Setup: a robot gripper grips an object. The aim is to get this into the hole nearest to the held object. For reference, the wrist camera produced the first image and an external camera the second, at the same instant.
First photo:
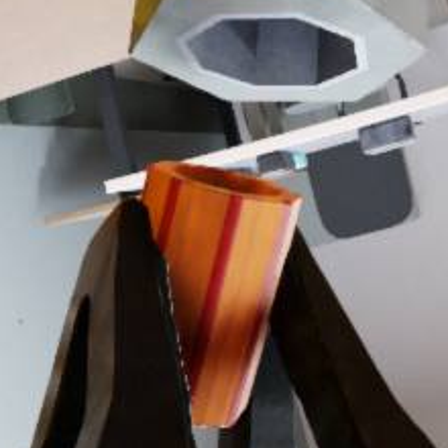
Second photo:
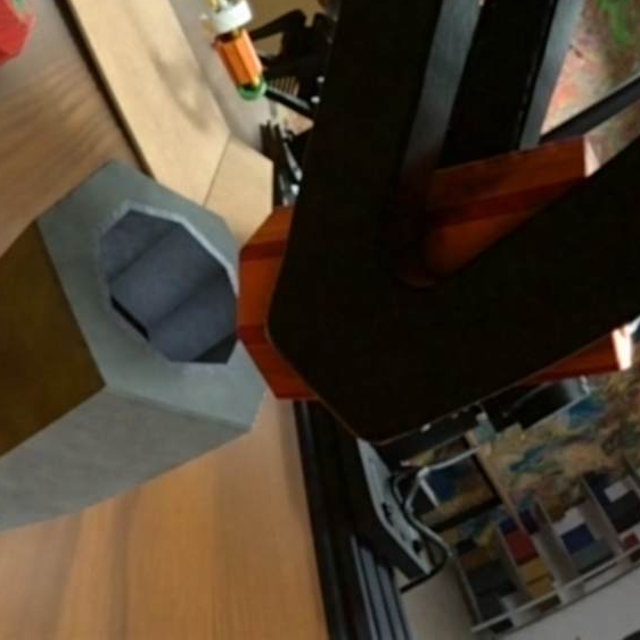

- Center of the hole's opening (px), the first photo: (273, 55)
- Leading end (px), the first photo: (226, 180)
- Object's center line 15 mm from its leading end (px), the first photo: (202, 279)
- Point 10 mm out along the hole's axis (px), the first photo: (268, 124)
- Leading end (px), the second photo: (296, 306)
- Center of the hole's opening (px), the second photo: (176, 285)
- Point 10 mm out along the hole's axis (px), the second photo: (225, 245)
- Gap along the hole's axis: 15.4 mm
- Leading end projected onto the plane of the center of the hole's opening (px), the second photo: (208, 364)
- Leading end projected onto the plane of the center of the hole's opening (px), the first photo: (235, 79)
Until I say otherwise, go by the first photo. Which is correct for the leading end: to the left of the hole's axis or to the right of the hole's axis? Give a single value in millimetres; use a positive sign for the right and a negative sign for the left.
-5.1
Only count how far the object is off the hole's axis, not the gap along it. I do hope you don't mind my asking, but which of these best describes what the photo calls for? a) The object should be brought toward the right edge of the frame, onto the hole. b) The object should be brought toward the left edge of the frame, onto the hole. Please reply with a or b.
a
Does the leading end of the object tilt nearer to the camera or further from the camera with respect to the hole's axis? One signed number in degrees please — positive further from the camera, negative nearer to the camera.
-23
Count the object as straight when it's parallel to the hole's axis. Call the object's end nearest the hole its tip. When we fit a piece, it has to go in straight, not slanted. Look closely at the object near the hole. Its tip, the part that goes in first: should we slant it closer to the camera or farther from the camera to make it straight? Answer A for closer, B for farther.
B
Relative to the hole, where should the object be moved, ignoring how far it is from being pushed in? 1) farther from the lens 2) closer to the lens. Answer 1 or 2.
2
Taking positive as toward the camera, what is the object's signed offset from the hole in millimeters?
-10.3 mm
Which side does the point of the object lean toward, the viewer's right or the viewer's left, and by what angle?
The viewer's right, 9°
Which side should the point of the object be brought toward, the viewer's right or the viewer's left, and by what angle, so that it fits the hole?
The viewer's left, 9°
